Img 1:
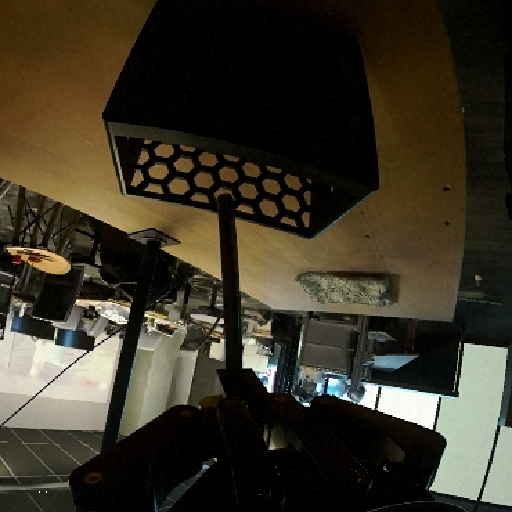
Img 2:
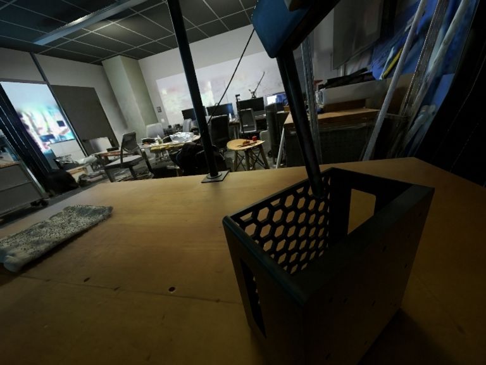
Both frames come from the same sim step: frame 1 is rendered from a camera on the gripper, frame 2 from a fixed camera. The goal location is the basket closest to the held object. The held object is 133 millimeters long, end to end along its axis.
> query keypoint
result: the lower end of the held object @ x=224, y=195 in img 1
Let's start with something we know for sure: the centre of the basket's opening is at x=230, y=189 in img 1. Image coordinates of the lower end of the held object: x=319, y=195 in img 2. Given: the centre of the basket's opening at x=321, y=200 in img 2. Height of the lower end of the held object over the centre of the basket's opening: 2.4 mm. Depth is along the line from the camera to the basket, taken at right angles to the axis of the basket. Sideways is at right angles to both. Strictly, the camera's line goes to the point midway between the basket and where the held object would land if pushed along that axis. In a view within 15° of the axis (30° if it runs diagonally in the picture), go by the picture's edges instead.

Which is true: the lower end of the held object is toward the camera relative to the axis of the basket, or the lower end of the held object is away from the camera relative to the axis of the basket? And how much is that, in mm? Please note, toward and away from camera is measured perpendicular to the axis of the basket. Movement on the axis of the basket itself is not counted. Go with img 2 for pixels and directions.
away, 4.1 mm
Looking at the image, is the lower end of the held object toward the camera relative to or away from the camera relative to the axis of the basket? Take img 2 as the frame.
away
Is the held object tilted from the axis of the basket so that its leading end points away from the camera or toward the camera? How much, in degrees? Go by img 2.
away, 9 degrees
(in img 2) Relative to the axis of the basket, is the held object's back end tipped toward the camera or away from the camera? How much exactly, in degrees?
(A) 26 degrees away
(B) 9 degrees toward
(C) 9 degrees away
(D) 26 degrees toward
B
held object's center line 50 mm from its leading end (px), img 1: x=230, y=283
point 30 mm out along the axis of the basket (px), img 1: x=222, y=238
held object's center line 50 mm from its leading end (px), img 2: x=304, y=133
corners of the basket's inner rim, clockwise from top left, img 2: x=229, y=216, x=333, y=168, x=414, y=184, x=292, y=277
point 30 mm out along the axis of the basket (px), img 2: x=321, y=162
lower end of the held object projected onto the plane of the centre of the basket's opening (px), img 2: x=319, y=198
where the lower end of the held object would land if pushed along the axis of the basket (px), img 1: x=225, y=191
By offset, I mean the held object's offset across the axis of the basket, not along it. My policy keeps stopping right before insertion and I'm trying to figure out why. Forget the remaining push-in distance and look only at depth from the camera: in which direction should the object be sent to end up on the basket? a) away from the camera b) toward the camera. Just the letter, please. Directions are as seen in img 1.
b
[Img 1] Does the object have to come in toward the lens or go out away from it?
in
